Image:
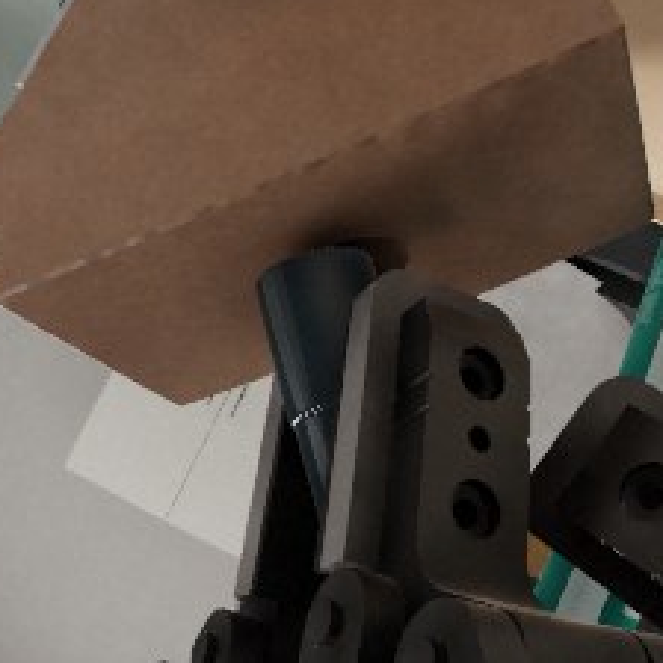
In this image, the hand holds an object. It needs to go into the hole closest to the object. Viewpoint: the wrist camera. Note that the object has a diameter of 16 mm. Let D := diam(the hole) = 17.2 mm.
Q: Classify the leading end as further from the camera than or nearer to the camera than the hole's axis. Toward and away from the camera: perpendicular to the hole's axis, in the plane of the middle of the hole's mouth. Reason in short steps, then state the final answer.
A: Leading end at [312, 273], hole at [352, 269]
Gap along the axis ≈ 3.1 mm
Pushed straight in, it lands at [307, 253]
Its miss has a component of 28.0 px nearer to the camera
Scale that way ≈ 3.4 px/mm
Offset = 28.0 / 3.4 = 8.2 mm
Answer: Nearer
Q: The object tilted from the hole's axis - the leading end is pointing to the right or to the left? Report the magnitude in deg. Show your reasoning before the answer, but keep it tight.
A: Leading end at [312, 273]
10 mm back along its center line: [331, 342]
If it were straight, that would be at [329, 339]
The difference has a component of 0.8 px to the right
At about 7.83 px/mm, that's 0.8 / 7.83 = 0.1 mm
Its back end leans asin(0.1 / 10) = 1° that way, so its leading end points to the left
Answer: Left, 1 deg
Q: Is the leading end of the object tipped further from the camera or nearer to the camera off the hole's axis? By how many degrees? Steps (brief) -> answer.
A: If it were straight, the object would be seen about 62° from end-on
It's seen about 69° from end-on
Its back end leans 69 - 62 = 7° further from the camera, so its leading end points nearer to the camera
Answer: Nearer, 7 deg
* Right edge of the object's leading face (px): [370, 256]
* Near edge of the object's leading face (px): [305, 251]
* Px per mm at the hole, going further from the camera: 3.2
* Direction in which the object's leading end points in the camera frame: [-0.22, -0.84, 0.50]
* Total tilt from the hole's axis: 7 deg
